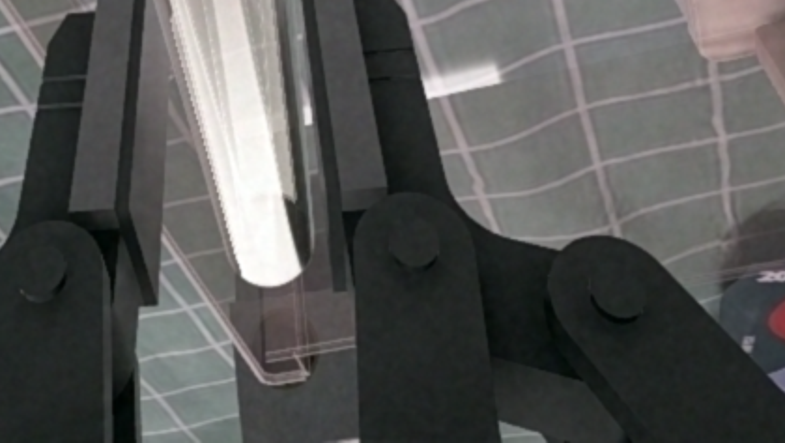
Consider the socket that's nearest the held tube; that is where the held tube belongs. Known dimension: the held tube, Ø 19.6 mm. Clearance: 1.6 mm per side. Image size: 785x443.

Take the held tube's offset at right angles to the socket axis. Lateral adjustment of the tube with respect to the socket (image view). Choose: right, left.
Left
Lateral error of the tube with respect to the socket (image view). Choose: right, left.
Right
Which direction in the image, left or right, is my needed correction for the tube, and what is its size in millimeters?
Left, 1.9 mm
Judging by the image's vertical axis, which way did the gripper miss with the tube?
Down
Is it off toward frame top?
No
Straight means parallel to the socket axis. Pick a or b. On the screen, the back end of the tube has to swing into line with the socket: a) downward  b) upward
a
